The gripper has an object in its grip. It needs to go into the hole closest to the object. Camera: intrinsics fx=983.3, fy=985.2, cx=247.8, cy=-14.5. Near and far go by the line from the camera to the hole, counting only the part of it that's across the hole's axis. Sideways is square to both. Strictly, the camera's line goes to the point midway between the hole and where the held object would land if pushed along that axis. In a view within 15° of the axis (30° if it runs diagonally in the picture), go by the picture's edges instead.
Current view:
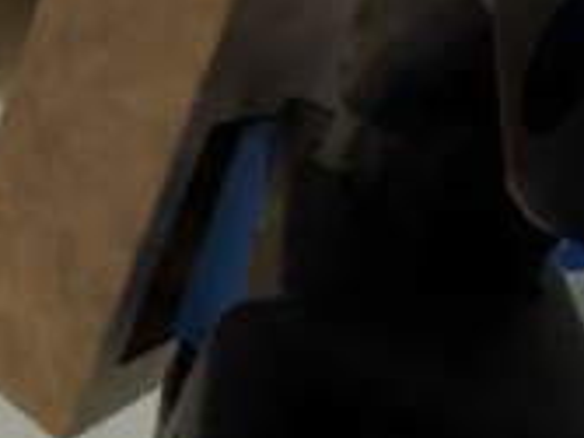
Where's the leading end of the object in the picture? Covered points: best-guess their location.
(237, 217)
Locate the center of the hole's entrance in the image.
(203, 235)
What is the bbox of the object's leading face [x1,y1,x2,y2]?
[165, 107, 305, 333]
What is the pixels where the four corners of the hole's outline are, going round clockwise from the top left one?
(209, 125), (283, 110), (197, 327), (115, 371)
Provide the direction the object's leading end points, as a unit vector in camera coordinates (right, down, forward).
[-0.77, -0.40, 0.50]
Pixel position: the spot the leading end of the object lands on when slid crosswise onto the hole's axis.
(216, 243)
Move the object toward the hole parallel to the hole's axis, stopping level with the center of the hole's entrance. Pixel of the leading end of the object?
(224, 209)
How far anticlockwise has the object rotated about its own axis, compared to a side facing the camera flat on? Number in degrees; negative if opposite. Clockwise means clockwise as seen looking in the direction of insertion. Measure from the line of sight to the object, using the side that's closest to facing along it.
30
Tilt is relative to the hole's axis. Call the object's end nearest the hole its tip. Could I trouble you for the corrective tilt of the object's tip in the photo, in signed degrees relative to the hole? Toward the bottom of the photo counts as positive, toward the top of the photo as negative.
+2°
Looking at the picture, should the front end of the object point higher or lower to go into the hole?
lower
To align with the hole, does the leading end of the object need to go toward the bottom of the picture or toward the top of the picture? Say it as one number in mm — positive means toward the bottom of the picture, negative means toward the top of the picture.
4.5
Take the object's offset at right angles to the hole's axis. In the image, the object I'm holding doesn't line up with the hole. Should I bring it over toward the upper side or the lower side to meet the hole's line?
lower
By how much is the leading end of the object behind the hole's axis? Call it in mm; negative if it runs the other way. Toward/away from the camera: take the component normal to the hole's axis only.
1.7
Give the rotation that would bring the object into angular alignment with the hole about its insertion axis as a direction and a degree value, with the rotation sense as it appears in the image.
clockwise 4 deg
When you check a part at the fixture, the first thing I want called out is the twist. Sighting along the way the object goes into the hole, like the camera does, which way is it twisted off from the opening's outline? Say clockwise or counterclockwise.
counterclockwise
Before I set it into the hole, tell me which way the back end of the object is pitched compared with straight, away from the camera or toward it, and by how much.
Toward the camera by 3°
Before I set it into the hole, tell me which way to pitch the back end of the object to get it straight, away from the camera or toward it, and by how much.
Away from the camera by 3°
